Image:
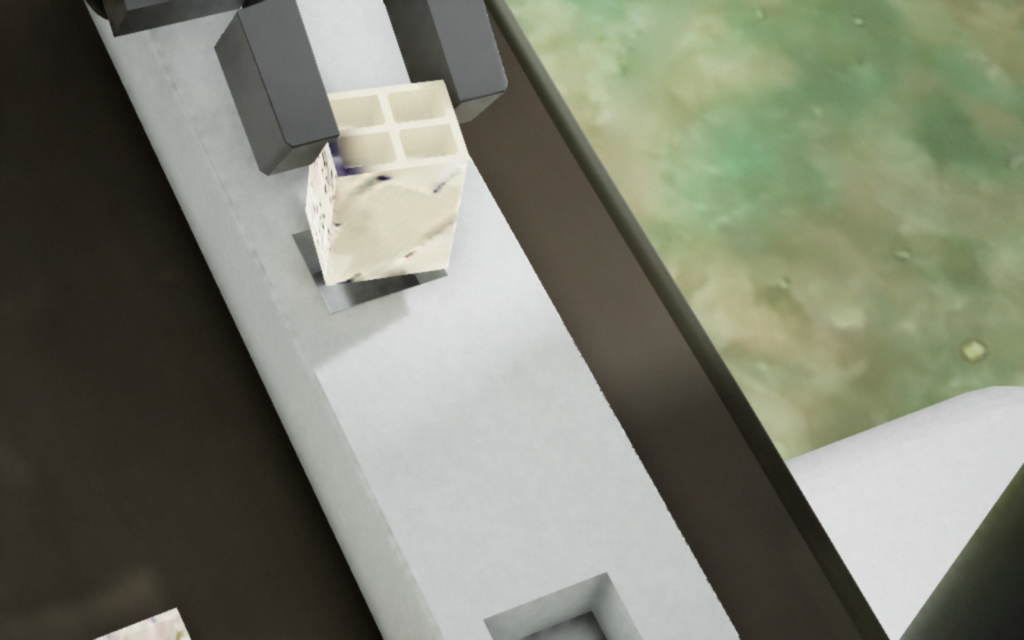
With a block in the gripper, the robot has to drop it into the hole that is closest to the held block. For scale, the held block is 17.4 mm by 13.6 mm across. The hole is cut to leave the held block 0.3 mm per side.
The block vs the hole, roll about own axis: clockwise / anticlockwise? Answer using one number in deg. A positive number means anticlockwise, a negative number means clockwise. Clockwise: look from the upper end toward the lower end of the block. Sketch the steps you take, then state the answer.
Across its lower end, its midline runs from (315, 246) to (437, 229)
Matched to the hole, that would run from (318, 255) to (433, 220)
So it's rolled about 10° clockwise
Answer: -10
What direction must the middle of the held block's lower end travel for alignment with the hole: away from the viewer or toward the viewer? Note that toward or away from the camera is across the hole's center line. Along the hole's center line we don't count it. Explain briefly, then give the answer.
Lower end at (376, 237), hole at (369, 255)
Gap along the axis ≈ 6.4 mm
Pushed straight in, it lands at (373, 263)
Its miss has a component of 8.2 px toward the viewer
Scale that way ≈ 5.79 px/mm
Offset = 8.2 / 5.79 = 1.4 mm
Answer: away
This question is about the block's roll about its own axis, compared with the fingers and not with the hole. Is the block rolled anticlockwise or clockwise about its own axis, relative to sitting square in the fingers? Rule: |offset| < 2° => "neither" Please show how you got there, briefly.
Across its lower end, its midline runs from (315, 246) to (437, 229)
Square in the fingers, that would run from (318, 254) to (434, 221)
So it's rolled about 9° clockwise
Answer: clockwise
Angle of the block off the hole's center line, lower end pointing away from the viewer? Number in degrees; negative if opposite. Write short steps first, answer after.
Lower end at (376, 237)
20 mm back along its center line: (389, 146)
If it were straight, that would be at (388, 149)
The difference has a component of 2.4 px away from the viewer
At about 6.04 px/mm, that's 2.4 / 6.04 = 0.4 mm
Its upper end leans asin(0.4 / 20) = 1° that way, so its lower end points toward the viewer
Answer: -1
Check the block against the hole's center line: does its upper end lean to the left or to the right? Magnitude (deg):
0°
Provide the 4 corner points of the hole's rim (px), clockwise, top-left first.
(291, 234), (407, 199), (448, 275), (330, 313)
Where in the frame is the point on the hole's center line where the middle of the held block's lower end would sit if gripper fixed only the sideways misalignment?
(373, 228)
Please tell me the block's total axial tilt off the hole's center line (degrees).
1°
